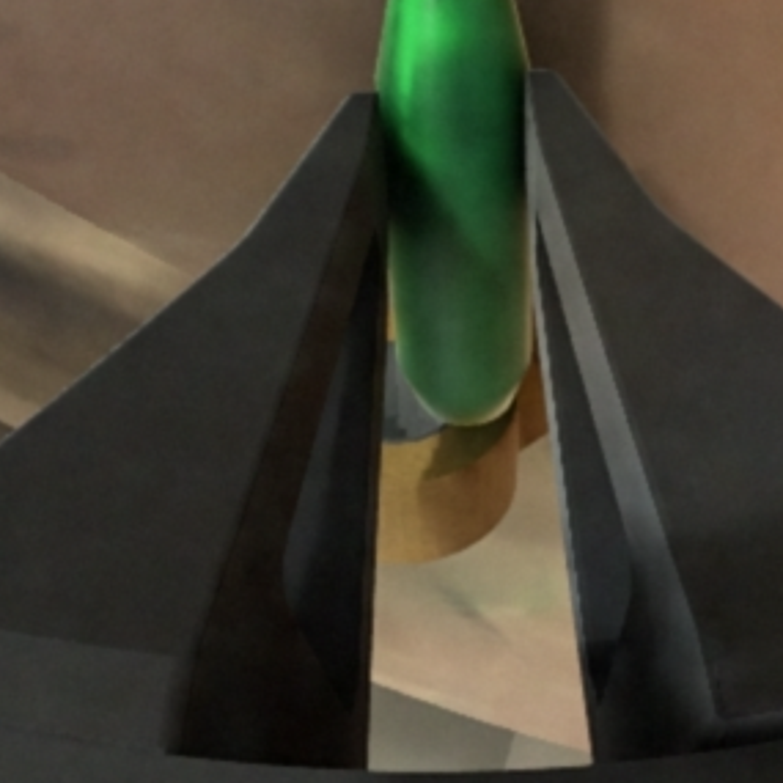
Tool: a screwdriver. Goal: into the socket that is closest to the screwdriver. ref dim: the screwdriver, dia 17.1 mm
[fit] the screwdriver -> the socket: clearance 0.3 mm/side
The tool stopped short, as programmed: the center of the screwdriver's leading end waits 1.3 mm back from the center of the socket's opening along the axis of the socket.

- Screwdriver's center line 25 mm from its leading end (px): [460, 262]
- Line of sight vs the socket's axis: 41 degrees
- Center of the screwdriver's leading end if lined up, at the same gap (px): [394, 384]
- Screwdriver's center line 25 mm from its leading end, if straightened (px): [464, 263]
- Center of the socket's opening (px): [394, 390]

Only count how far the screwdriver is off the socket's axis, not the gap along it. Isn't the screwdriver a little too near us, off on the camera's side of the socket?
Yes

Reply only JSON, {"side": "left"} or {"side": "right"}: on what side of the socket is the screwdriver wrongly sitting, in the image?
{"side": "right"}
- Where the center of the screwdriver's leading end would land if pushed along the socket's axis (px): [466, 401]
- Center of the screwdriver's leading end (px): [466, 395]

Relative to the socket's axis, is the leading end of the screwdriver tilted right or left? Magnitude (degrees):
1 degree right
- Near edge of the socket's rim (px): [395, 439]
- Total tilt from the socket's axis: 1 degree
